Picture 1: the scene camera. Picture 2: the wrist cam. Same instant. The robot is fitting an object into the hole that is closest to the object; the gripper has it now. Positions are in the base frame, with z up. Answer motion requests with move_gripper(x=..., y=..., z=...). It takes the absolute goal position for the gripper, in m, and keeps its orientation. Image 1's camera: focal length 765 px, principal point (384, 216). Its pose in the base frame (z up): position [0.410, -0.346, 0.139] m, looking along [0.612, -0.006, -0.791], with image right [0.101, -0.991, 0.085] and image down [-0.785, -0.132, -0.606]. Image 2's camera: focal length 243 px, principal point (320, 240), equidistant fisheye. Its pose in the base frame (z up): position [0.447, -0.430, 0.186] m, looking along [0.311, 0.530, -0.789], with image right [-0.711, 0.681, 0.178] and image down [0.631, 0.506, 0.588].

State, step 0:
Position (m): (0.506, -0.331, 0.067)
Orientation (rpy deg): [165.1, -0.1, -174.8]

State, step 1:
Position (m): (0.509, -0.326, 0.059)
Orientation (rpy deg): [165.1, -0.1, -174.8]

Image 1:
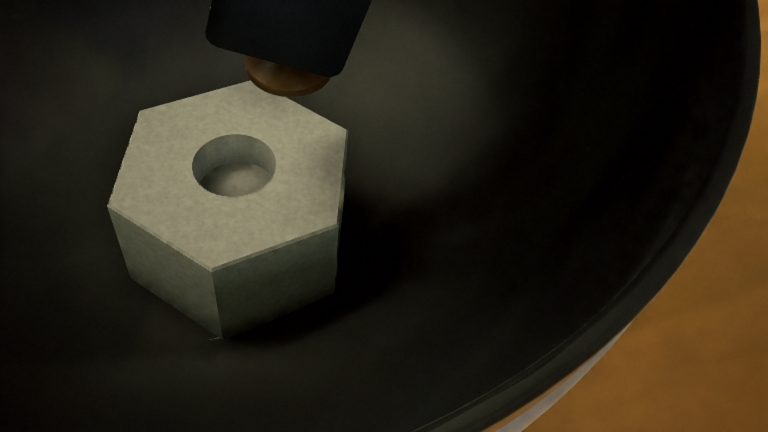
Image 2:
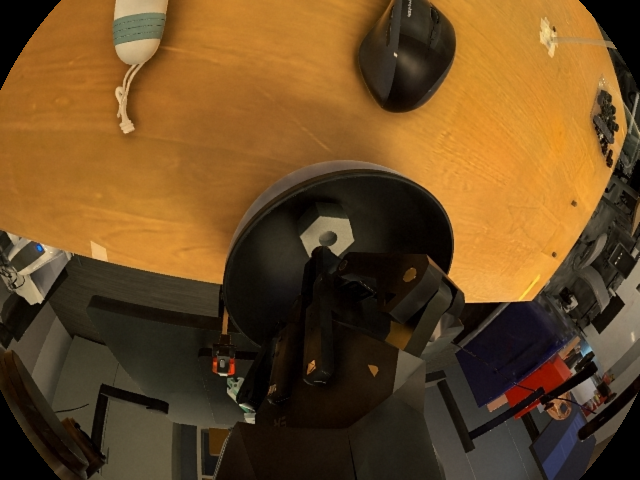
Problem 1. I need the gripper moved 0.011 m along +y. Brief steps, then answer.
Now at (0.509, -0.326, 0.059)
Move by (0.000, 0.011, 0.000)
x: 0.509 + 0.000 = 0.509
y: -0.326 + 0.011 = -0.315
z: 0.059 + 0.000 = 0.059
Answer: move_gripper(x=0.509, y=-0.315, z=0.059)
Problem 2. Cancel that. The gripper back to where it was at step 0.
move_gripper(x=0.506, y=-0.331, z=0.067)
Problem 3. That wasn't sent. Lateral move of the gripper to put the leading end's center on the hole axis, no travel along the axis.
move_gripper(x=0.505, y=-0.316, z=0.059)
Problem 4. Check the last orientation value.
[165.1, -0.1, -174.8]
